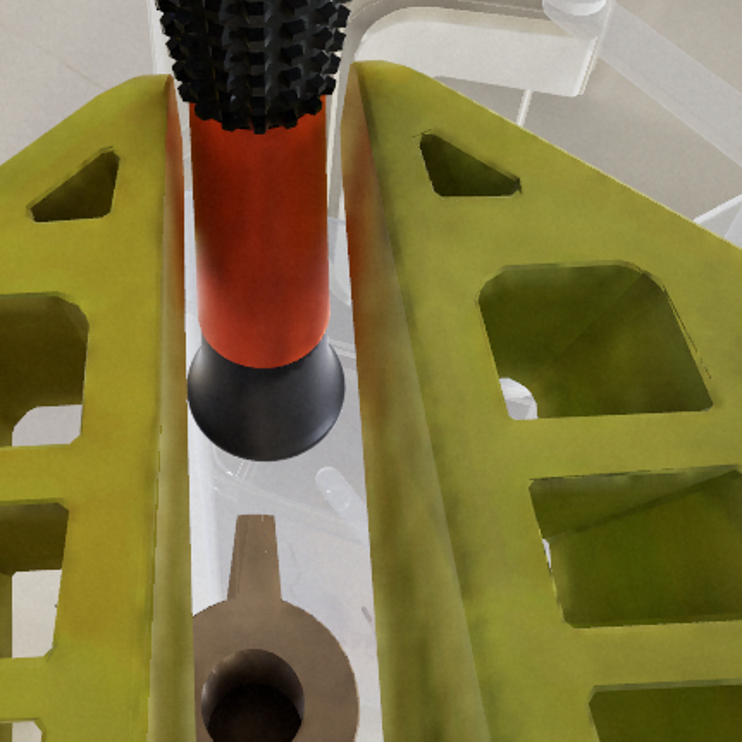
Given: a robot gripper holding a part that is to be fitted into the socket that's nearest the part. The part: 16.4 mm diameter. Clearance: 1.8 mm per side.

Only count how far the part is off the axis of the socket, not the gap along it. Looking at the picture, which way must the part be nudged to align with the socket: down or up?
Up
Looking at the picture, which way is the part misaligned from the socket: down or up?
Down
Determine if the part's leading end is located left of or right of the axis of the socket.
right
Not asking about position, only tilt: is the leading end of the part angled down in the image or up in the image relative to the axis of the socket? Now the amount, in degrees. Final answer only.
up, 3.1 degrees
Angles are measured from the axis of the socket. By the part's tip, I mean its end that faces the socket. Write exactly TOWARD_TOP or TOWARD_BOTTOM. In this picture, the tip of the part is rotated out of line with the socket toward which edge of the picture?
TOWARD_TOP
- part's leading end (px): [266, 391]
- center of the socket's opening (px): [252, 702]
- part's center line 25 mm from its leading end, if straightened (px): [262, 247]
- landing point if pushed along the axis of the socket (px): [274, 712]
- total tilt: 3.1 degrees
